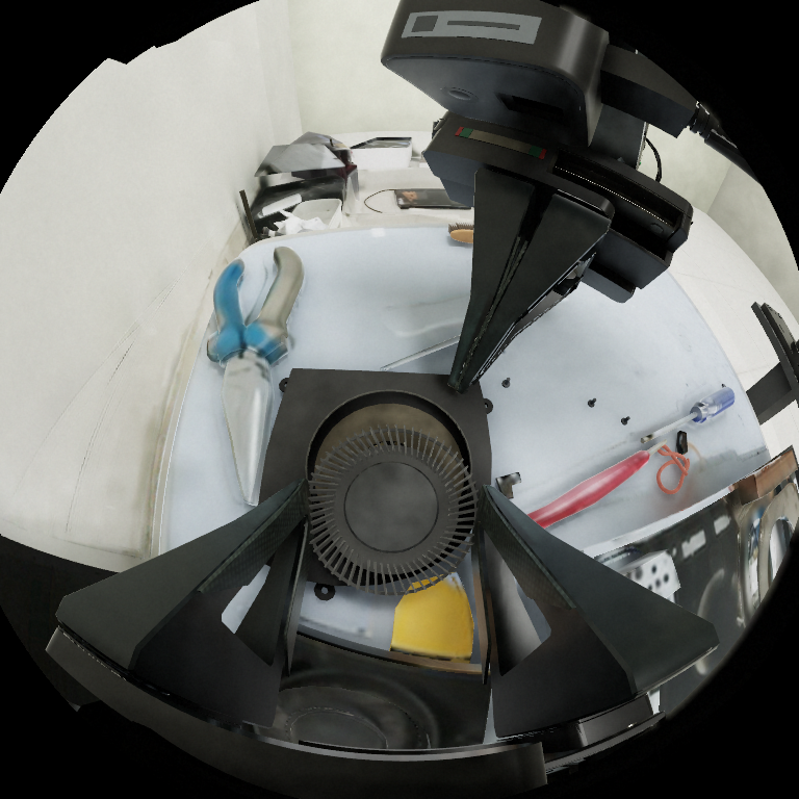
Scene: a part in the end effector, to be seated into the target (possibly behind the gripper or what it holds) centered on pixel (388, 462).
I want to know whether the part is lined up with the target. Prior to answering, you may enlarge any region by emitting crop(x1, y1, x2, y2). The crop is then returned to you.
crop(220, 290, 650, 720)
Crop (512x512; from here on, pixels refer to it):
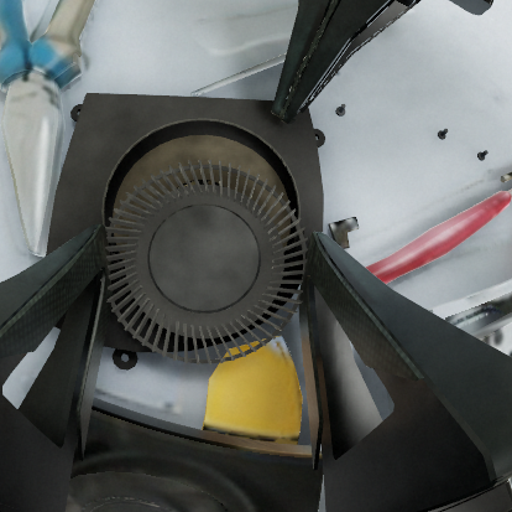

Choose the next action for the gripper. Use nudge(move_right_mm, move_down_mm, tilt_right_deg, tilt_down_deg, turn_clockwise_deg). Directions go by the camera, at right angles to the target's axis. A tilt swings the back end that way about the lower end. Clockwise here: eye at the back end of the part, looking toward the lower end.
nudge(-1.3, -17.6, 0, 0, 0)

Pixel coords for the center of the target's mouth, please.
(200, 204)

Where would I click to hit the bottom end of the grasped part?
(204, 260)

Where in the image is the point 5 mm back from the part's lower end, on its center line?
(204, 256)

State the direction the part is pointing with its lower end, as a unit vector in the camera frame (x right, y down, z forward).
[-0.01, 0.50, 0.87]

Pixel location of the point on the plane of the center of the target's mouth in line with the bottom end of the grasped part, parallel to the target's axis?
(204, 261)

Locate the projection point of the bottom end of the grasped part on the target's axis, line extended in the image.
(200, 201)
